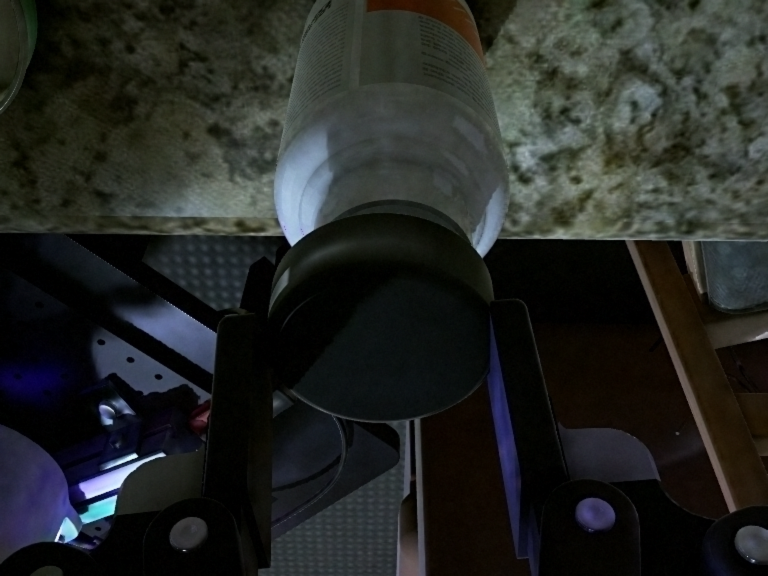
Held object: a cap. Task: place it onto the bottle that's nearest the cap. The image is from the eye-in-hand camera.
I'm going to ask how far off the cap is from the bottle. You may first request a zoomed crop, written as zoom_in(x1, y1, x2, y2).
zoom_in(170, 100, 560, 490)
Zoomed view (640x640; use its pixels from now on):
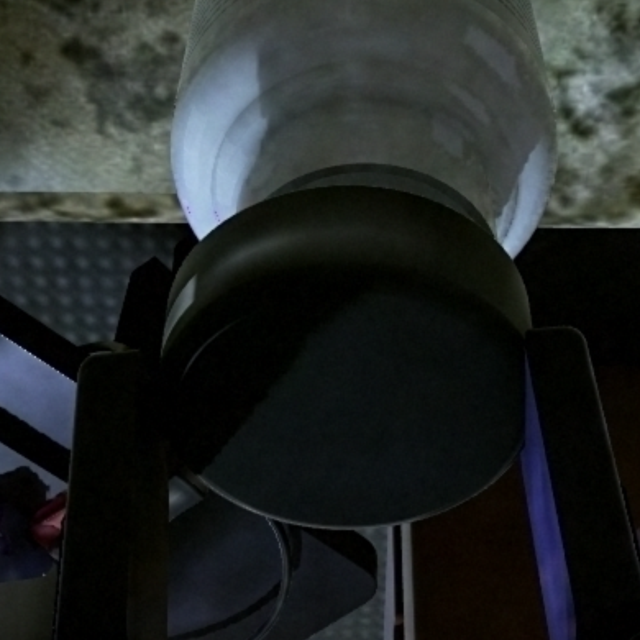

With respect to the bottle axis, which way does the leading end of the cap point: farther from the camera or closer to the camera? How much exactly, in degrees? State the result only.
closer, 4°

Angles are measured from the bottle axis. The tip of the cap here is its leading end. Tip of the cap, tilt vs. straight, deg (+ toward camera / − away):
4°
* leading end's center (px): (348, 324)
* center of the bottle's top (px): (365, 277)
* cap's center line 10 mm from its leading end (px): (348, 389)
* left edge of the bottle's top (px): (228, 277)
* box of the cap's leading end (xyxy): [166, 181, 528, 443]
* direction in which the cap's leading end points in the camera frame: [-0.01, -0.69, 0.73]
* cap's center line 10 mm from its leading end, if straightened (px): (347, 385)
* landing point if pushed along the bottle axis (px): (348, 277)
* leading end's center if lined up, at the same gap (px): (365, 323)
